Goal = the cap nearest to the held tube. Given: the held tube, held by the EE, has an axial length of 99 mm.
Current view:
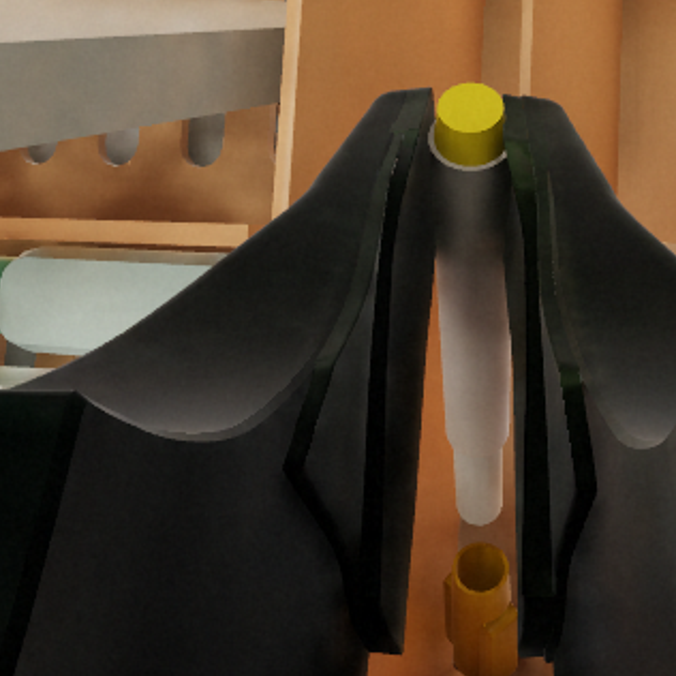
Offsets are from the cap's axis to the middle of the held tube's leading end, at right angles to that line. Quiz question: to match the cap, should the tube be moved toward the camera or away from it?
Toward it
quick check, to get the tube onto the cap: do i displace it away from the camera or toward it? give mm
toward the camera, 3.3 mm
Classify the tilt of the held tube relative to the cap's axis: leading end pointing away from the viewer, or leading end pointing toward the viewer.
away
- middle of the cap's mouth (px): (480, 568)
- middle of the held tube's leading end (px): (479, 502)
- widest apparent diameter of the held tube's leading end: 46 px
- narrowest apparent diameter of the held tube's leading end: 44 px
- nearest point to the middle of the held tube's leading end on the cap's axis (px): (480, 520)
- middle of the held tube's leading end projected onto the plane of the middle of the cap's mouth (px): (479, 550)
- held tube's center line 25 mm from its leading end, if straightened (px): (478, 407)
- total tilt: 9°
